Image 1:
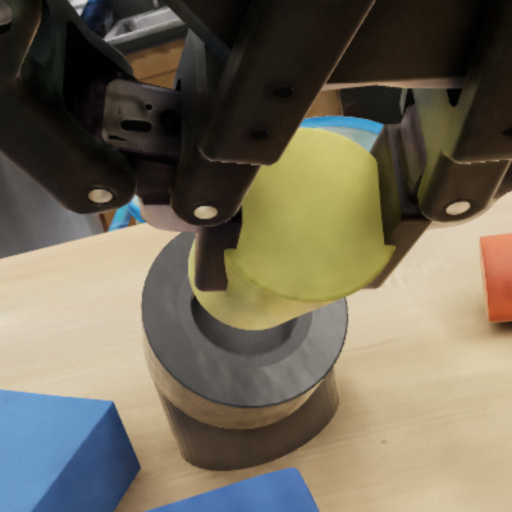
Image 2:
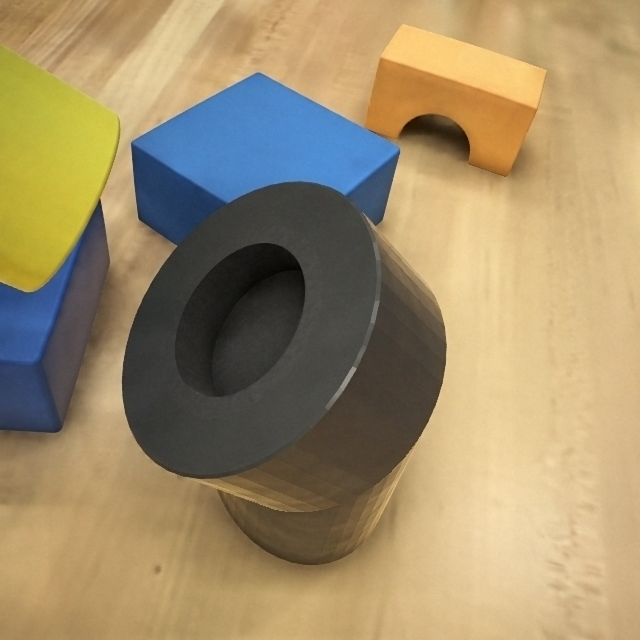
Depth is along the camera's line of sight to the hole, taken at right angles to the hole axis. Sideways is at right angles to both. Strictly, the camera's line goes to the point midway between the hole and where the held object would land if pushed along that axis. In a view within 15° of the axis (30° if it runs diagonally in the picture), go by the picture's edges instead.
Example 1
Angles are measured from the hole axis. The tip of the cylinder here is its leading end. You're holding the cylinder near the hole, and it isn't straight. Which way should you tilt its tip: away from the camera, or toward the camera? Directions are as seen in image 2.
away
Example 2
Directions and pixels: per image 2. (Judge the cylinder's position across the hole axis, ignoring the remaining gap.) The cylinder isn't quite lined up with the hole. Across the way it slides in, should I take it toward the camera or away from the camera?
toward
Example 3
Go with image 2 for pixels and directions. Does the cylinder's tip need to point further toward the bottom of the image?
Yes
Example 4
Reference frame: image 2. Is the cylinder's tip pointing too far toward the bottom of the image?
No
